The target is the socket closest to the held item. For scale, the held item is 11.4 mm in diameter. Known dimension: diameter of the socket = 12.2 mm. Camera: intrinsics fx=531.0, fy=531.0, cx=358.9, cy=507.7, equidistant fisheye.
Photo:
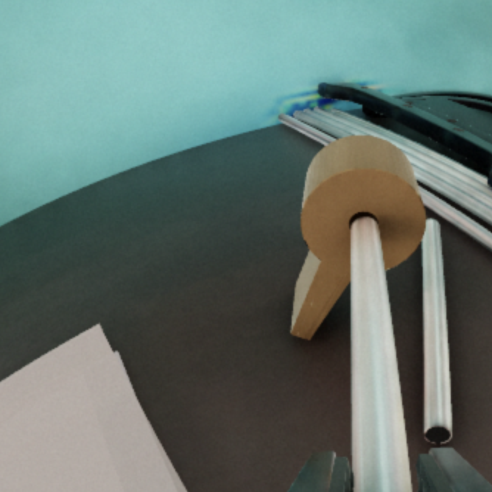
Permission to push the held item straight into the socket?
No. Swing the held item's rear end 9° farther from the camera, pivoting on its leading end. Then slide it straight in.
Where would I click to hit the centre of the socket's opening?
(363, 224)
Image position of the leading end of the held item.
(364, 229)
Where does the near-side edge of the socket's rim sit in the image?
(362, 211)
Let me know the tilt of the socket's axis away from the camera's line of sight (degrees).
28°
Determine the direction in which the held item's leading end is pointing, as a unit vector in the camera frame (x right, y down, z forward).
[-0.02, -0.76, 0.65]
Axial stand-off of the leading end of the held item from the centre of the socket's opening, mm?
4 mm
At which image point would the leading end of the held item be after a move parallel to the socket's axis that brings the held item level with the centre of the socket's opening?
(364, 224)
